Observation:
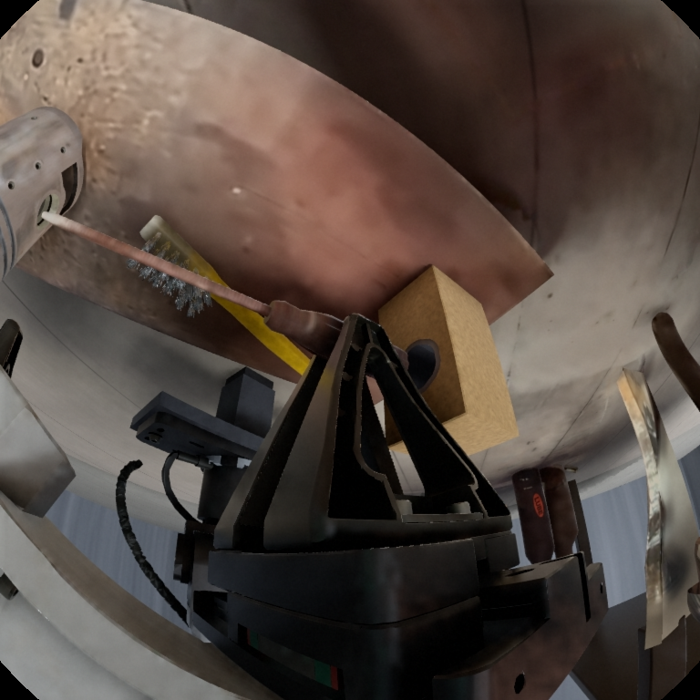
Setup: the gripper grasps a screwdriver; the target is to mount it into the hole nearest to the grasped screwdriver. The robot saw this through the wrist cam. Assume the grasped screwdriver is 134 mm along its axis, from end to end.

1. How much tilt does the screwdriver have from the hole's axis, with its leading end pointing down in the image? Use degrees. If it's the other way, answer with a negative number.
-1

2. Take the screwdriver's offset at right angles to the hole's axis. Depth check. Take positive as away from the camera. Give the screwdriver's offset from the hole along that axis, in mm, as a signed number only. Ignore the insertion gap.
+3

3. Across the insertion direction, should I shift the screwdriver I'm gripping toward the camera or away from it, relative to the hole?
I should shift it toward the camera.

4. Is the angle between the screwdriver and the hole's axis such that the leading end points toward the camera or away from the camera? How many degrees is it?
1° away

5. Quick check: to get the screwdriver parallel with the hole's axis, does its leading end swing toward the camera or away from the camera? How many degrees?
1° toward

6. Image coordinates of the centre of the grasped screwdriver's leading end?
(399, 368)

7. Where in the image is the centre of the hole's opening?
(416, 367)

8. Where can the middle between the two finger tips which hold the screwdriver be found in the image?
(350, 335)

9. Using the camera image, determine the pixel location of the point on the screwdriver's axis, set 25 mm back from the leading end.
(347, 346)

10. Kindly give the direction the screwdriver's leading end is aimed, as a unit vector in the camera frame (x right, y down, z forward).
[0.80, 0.34, 0.50]

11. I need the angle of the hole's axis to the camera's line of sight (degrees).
49

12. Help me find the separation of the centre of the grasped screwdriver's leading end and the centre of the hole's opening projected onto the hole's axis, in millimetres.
4

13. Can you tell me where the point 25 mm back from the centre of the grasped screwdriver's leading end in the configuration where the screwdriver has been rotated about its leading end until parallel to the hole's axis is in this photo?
(347, 344)

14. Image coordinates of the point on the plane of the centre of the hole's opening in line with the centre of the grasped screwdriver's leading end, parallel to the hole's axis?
(407, 372)

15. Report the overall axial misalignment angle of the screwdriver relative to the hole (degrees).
2
